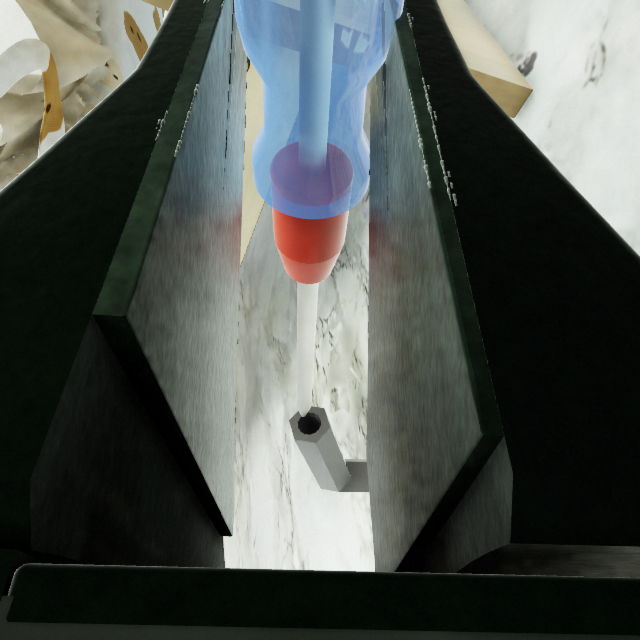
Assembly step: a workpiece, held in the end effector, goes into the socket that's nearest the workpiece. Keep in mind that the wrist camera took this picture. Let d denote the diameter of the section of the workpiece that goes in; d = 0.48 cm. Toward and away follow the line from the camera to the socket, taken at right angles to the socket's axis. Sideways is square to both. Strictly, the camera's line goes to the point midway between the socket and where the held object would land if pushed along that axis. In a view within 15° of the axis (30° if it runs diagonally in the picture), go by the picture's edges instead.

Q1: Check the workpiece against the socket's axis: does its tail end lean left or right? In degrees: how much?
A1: right, 10 degrees
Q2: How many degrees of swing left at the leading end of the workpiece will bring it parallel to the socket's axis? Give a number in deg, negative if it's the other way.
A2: -10
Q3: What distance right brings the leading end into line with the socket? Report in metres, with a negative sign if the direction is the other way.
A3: 0.001
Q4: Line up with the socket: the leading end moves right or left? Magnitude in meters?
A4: right, 0.001 m
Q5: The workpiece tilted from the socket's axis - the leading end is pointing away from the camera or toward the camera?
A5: away
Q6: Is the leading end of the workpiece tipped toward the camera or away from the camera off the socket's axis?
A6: away
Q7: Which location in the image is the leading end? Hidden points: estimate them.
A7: [303, 415]
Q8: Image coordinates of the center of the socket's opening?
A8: [309, 423]
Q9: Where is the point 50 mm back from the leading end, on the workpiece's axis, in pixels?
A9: [305, 340]
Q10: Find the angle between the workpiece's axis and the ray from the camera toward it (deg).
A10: 22 degrees
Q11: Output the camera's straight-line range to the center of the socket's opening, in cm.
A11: 20.2 cm
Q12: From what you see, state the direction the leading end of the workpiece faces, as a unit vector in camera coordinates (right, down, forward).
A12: [-0.04, 0.52, 0.85]
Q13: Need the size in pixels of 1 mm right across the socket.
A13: 2.9
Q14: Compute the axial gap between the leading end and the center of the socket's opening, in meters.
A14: 0.007 m
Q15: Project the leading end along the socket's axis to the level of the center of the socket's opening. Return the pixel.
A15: [307, 424]
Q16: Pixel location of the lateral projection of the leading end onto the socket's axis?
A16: [305, 414]
